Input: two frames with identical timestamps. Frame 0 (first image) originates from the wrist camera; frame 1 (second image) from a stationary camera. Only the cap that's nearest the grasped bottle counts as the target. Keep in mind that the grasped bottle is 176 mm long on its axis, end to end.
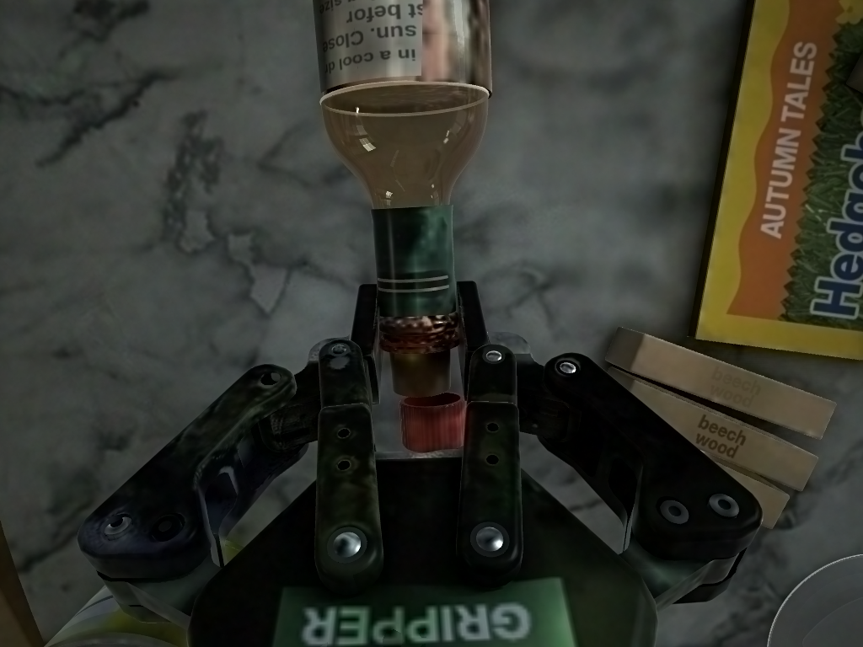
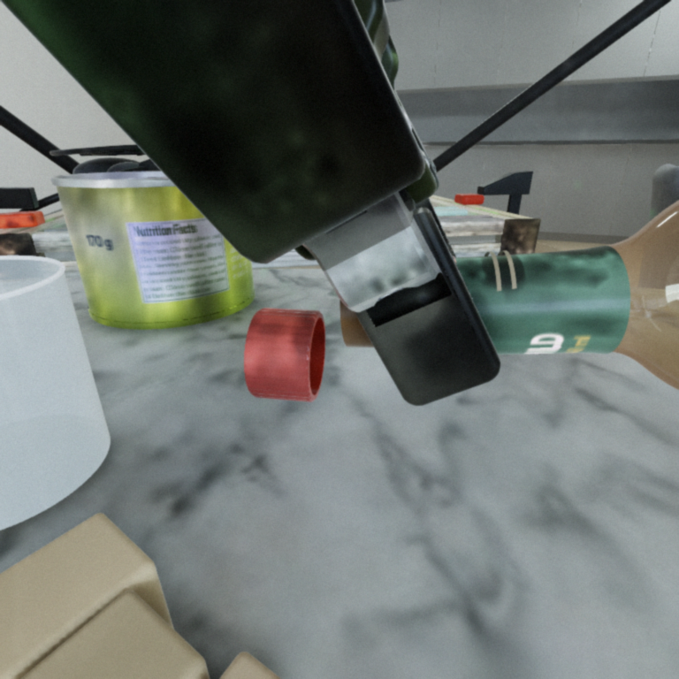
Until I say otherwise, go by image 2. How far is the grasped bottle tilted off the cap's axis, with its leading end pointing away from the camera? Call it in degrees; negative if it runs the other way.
3

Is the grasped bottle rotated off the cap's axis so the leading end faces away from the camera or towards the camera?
away

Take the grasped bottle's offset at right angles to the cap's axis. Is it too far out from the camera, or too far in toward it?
Too far in toward the camera, 1.9 mm.

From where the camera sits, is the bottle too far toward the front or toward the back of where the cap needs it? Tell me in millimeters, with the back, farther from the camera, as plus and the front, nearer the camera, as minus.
-1.9 mm

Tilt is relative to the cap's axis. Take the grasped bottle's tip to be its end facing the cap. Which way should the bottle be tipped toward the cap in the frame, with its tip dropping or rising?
rising

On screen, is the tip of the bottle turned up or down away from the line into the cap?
down
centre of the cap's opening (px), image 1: (432,399)
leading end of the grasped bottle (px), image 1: (421,388)
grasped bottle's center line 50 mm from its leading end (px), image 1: (413,235)
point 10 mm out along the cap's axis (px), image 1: (430,371)
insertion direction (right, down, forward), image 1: [0.06, 0.99, 0.11]
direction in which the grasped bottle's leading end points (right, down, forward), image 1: [0.05, 0.98, 0.21]
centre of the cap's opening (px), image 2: (317,356)
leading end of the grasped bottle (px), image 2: (346,309)
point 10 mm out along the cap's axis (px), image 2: (355,358)
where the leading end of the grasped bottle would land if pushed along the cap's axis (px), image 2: (318,308)
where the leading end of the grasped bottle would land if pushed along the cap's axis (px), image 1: (423,408)
